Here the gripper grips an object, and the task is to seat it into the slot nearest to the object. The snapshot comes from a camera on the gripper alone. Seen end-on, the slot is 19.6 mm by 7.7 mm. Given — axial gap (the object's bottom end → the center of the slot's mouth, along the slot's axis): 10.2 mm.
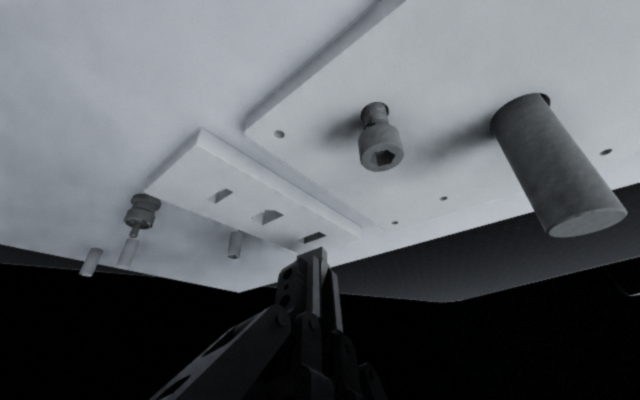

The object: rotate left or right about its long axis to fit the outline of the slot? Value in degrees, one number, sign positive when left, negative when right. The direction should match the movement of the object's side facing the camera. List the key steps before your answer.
Across its leading end, its midline runs from (299, 259) to (324, 249)
Matched to the slot, that would run from (301, 260) to (323, 248)
So it's rolled about 10° right
Answer: 10

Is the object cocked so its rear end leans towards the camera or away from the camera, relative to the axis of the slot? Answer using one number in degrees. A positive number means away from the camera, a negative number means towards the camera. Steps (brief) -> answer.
Leading end at (311, 254)
10 mm back along its center line: (311, 267)
If it were straight, that would be at (312, 270)
The difference has a component of 1.9 px towards the camera
At about 0.53 px/mm, that's 1.9 / 0.53 = 3.6 mm
Its rear end leans asin(3.6 / 10) = 21° that way, so its leading end points away from the camera
Answer: -21

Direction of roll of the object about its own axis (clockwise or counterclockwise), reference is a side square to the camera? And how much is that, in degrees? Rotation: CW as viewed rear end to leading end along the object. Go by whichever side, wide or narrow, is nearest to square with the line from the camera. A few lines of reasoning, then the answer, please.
Across its leading end, its midline runs from (299, 259) to (324, 249)
Square to the camera, that would run from (297, 253) to (326, 255)
So it's rolled about 33° counterclockwise
Answer: 33° counterclockwise
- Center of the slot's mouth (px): (311, 238)
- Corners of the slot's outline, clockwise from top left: (295, 240), (319, 232), (326, 235), (304, 244)
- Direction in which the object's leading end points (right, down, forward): [0.02, -0.59, 0.81]
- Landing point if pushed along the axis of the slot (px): (311, 239)
